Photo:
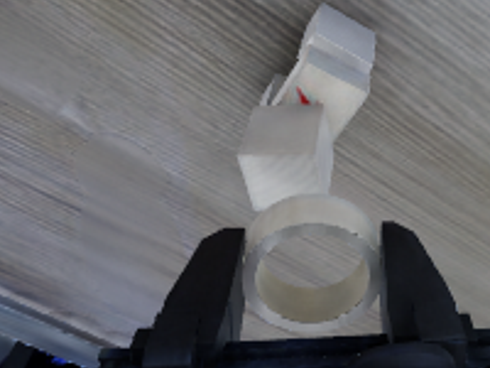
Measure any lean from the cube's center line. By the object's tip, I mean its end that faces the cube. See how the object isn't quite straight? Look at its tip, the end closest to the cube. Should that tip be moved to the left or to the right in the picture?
Right
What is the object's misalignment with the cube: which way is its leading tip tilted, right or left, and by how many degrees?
Left, 5 degrees
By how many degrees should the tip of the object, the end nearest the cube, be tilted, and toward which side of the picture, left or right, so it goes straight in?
5° to the right
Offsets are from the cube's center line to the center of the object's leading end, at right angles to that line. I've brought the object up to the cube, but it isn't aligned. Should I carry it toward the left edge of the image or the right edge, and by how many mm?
The left edge, 14.6 mm
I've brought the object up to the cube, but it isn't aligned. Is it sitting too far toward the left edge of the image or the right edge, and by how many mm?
The right edge, 14.6 mm
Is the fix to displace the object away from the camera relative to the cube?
Yes
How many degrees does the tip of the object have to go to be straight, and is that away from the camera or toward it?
12°, toward the camera
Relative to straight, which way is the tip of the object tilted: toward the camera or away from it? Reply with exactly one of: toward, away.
away
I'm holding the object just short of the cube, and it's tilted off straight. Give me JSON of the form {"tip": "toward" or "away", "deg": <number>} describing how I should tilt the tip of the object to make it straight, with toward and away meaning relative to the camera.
{"tip": "toward", "deg": 12}
